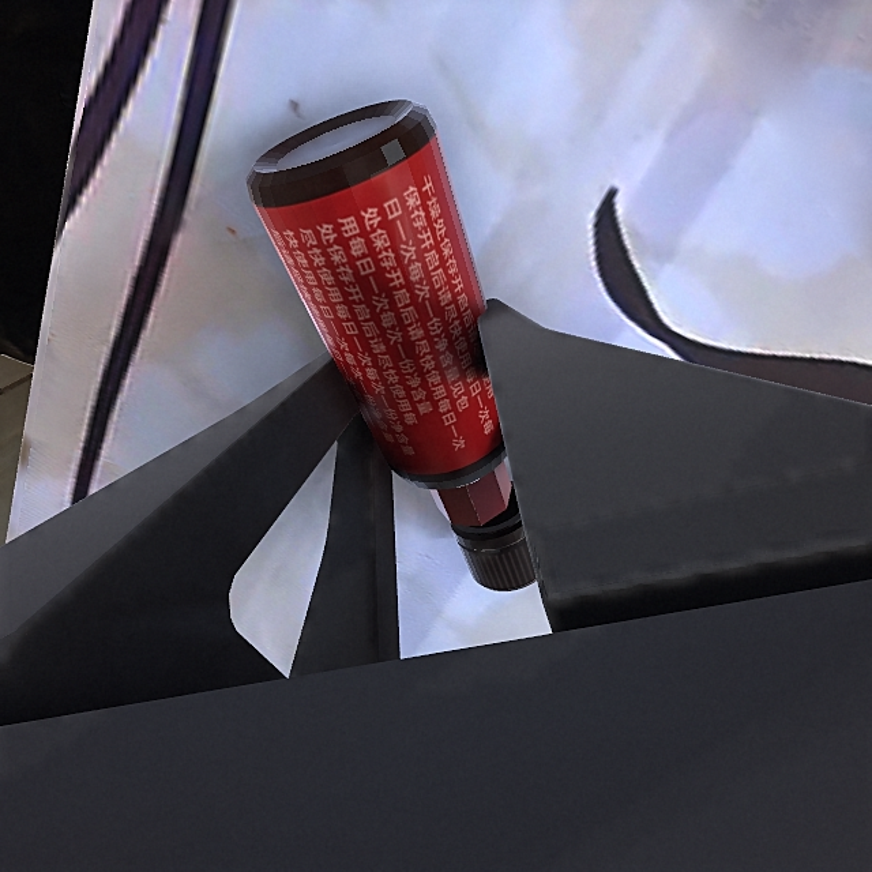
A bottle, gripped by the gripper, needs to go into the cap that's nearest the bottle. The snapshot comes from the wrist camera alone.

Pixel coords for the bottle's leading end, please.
(474, 496)

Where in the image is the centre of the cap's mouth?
(491, 505)

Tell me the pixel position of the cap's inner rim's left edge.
(458, 517)

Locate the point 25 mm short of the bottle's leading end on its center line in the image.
(437, 402)

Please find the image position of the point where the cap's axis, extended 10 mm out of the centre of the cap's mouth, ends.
(477, 467)

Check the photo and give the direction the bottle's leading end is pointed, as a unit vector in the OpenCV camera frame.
[0.30, 0.72, 0.63]

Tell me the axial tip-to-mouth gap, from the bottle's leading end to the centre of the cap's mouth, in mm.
7.7

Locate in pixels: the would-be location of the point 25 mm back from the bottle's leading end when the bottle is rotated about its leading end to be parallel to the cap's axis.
(432, 386)

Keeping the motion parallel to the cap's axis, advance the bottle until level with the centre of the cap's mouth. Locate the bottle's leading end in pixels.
(485, 526)

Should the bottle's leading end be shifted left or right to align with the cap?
Right

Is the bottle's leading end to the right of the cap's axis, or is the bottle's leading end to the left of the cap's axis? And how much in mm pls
2.7 mm left

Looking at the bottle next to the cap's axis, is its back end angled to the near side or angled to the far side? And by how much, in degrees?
14° to the near side

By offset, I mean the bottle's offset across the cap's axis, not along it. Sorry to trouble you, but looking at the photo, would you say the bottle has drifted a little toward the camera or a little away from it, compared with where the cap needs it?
toward

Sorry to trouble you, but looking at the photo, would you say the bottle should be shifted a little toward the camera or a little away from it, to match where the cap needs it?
away
